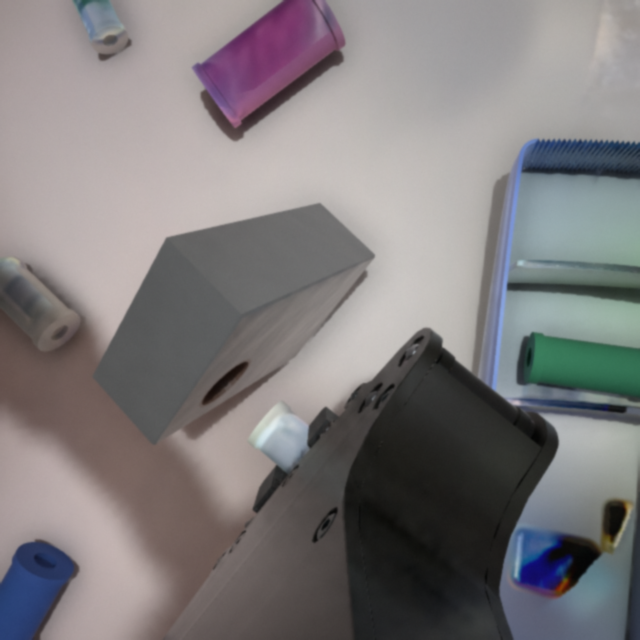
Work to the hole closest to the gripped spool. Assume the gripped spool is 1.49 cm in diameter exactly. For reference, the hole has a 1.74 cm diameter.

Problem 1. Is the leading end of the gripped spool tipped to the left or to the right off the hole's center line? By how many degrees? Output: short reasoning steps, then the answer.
Leading end at (265, 421)
10 mm back along its center line: (292, 444)
If it were straight, that would be at (289, 447)
The difference has a component of 4.0 px to the right
At about 3.68 px/mm, that's 4.0 / 3.68 = 1.1 mm
Its back end leans asin(1.1 / 10) = 6° that way, so its leading end points to the left
Answer: 6° left
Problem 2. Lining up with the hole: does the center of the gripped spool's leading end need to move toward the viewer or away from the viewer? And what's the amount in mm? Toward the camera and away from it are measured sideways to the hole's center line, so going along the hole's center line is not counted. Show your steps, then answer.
Leading end at (265, 421), hole at (225, 383)
Gap along the axis ≈ 15.9 mm
Pushed straight in, it lands at (226, 380)
Its miss has a component of 1.1 px toward the viewer
Scale that way ≈ 0.74 px/mm
Offset = 1.1 / 0.74 = 1.5 mm
Answer: 1.5 mm away
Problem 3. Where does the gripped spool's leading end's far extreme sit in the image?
(267, 423)
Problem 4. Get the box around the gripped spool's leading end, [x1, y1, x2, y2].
[247, 400, 282, 442]
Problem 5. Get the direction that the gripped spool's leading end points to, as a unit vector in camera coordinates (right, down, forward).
[-0.77, -0.61, 0.16]
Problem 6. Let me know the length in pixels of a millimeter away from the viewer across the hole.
0.7
